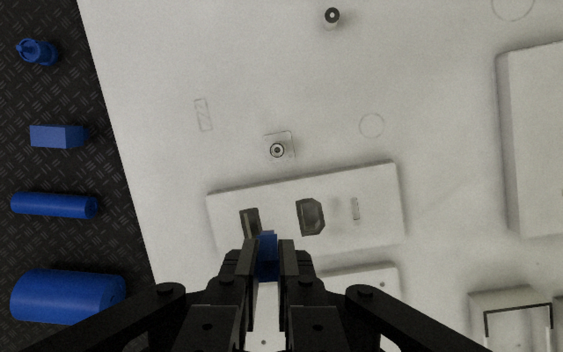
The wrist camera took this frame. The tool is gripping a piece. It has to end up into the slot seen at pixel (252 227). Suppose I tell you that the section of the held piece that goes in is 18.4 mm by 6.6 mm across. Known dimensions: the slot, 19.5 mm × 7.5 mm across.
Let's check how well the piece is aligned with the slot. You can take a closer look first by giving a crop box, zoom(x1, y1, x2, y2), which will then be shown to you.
zoom(220, 170, 330, 280)
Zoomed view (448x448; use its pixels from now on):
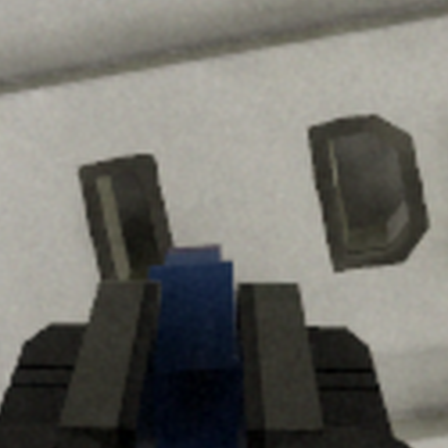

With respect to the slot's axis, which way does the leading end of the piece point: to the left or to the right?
left

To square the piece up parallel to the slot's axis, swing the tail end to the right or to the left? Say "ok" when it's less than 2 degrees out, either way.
left

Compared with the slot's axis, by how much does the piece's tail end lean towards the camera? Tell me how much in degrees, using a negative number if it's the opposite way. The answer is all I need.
2

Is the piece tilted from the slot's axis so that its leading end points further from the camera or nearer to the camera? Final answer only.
further

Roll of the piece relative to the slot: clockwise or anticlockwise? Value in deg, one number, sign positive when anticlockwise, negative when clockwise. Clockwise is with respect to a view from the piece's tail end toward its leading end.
-6

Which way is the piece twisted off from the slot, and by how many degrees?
Clockwise, 6°

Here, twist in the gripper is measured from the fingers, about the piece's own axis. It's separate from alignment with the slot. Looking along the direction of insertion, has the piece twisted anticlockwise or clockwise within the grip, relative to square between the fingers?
anticlockwise

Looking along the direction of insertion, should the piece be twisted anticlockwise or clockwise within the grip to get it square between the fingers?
clockwise

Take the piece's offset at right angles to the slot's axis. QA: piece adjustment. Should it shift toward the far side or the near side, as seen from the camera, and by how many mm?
Far side, 9 mm

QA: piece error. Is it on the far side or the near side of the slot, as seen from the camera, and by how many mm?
Near side, 9 mm
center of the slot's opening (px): (130, 234)
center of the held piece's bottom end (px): (200, 317)
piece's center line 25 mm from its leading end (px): (196, 409)
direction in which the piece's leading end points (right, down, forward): [-0.02, -0.17, 0.98]
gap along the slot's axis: 42 mm
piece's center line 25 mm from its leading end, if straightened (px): (177, 412)
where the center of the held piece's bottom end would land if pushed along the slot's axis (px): (226, 208)
